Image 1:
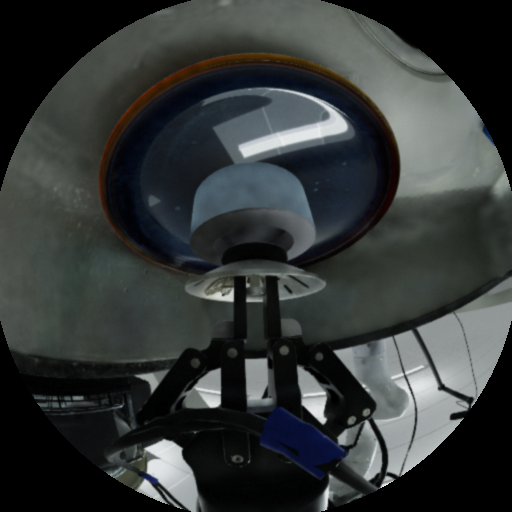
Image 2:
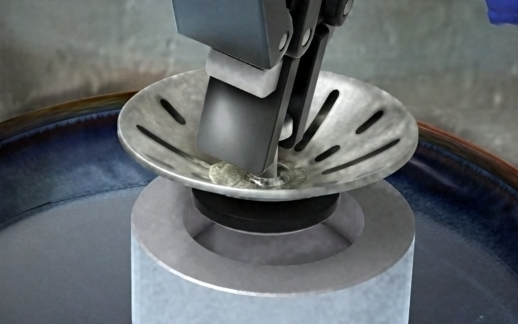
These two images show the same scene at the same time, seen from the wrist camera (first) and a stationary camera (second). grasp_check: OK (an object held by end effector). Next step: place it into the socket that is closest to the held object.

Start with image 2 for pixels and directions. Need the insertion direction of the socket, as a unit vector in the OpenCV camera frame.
[-0.03, 0.87, 0.49]
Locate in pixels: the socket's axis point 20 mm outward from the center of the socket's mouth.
[275, 154]
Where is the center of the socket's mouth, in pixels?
[273, 216]
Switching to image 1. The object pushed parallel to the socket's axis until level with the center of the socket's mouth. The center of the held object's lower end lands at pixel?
[253, 249]
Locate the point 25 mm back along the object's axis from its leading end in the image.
[255, 291]
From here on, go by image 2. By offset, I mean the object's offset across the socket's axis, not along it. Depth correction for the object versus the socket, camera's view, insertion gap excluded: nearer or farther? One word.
nearer
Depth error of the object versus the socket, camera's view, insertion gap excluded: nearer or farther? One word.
farther
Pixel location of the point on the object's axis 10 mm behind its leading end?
[266, 175]
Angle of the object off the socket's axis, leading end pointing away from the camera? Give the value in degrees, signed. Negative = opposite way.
-3
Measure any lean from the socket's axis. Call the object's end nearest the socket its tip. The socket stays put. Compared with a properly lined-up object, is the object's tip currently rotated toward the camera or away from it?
The tip is rotated 3° toward the camera.
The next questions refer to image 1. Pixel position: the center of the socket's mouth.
[253, 247]
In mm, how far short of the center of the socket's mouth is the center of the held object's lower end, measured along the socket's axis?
2.4 mm
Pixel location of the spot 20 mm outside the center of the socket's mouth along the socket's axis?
[256, 277]
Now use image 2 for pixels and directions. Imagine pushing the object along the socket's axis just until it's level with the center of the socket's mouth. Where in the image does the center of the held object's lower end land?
[264, 214]
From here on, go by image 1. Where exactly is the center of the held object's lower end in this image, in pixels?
[254, 252]
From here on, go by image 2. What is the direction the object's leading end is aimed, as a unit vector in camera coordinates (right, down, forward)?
[-0.03, 0.90, 0.44]
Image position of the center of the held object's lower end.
[265, 207]
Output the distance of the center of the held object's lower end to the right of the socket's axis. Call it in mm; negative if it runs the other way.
-2.4
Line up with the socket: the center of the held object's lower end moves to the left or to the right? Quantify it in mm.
right, 2.4 mm
